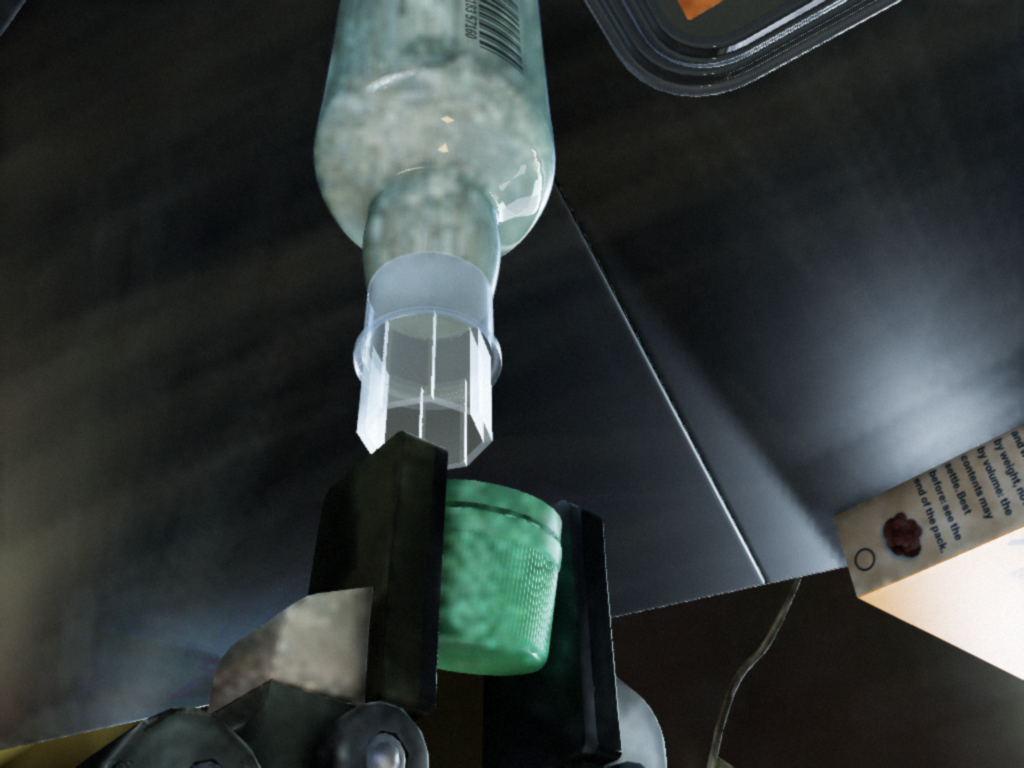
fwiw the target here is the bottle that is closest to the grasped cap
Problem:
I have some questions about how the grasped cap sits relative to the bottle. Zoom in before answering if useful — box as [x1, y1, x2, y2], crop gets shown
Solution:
[330, 310, 730, 710]
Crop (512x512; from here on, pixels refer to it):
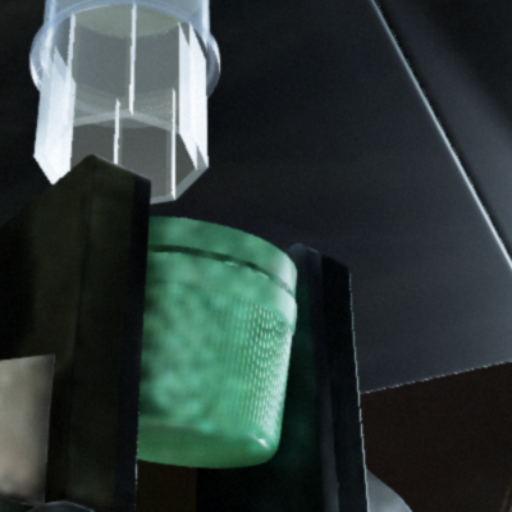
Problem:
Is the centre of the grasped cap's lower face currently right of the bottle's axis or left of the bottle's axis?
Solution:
right
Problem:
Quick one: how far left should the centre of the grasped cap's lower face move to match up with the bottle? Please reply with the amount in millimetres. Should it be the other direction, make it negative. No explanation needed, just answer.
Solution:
+8
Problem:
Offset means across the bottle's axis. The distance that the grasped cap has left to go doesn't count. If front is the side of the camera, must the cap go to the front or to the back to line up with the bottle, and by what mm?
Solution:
To the front, 3 mm.
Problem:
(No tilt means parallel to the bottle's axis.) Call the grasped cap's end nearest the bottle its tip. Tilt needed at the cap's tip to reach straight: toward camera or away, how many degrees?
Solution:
Away, 10.4°
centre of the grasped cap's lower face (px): (190, 259)
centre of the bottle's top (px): (121, 162)
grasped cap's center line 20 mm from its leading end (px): (162, 433)
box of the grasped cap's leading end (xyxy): [84, 215, 297, 297]
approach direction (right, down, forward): [-0.03, -0.78, 0.63]
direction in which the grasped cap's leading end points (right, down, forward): [0.13, -0.86, 0.48]
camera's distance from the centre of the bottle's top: 13.5 cm
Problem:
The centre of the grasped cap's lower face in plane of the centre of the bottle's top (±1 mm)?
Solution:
no
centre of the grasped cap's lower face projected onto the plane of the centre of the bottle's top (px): (189, 177)
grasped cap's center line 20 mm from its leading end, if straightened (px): (191, 425)
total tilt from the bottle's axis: 13.6 deg
